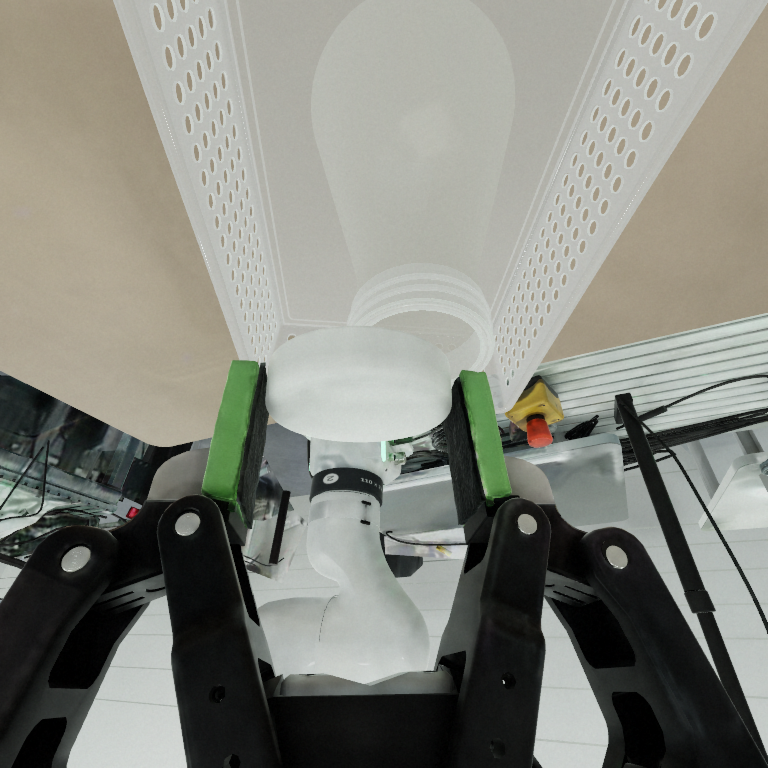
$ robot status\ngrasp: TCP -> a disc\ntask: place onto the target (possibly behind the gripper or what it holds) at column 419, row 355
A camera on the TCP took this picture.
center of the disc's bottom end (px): x=360, y=371
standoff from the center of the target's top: 6.7 mm
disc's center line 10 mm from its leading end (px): x=360, y=403
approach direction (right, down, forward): [0.02, -0.82, 0.57]
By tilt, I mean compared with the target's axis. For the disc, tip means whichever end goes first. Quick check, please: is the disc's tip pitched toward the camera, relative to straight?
Yes
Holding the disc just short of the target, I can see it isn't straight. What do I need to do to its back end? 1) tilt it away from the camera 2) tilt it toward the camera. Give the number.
2
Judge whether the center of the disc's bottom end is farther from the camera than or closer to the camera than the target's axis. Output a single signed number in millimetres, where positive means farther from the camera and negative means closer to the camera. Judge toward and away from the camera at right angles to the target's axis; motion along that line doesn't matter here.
-0.1
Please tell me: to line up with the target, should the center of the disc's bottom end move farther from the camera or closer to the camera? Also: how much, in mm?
farther, 0.1 mm
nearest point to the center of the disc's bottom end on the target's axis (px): x=419, y=373
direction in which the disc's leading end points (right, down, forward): [-0.01, -0.91, 0.41]
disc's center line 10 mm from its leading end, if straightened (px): x=358, y=400
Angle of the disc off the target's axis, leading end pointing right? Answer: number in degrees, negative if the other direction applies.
-2
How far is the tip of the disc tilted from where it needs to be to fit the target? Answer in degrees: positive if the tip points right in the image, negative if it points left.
-2°
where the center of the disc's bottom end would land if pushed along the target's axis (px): x=361, y=354
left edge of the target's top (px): x=344, y=354
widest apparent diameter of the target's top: 150 px
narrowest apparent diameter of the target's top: 94 px
